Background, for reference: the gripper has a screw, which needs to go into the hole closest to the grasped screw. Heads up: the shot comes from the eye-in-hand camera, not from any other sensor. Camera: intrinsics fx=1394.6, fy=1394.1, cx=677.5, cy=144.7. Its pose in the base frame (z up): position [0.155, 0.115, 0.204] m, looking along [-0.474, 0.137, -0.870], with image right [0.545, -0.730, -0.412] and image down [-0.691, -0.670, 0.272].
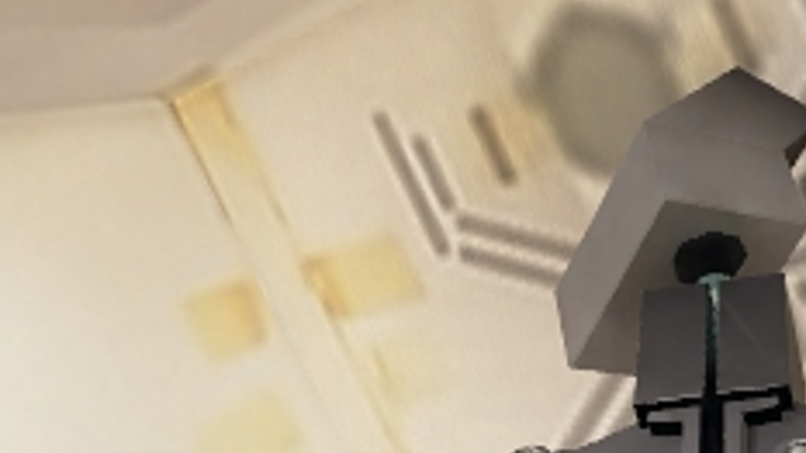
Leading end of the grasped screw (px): (713, 282)
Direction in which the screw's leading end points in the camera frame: [-0.10, -0.74, 0.67]
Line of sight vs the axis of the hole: 48.2°
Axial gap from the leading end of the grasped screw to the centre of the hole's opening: 1.0 mm
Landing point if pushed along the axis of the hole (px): (712, 276)
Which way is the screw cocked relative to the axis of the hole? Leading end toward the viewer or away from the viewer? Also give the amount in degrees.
Hard to tell from this view: somewhere between 10.0° toward and 20.0° away. I'd look again from closer, or from another side.
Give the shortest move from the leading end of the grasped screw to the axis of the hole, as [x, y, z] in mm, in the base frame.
[2.3, 1.5, 1.4]
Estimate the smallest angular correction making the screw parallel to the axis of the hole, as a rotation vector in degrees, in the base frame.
[2, 6, 5]
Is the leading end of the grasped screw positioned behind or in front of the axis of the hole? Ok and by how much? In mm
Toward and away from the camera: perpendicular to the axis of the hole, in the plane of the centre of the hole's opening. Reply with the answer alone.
Behind, 3.1 mm
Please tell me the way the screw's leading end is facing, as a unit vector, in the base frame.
[0.14, 0.66, -0.74]
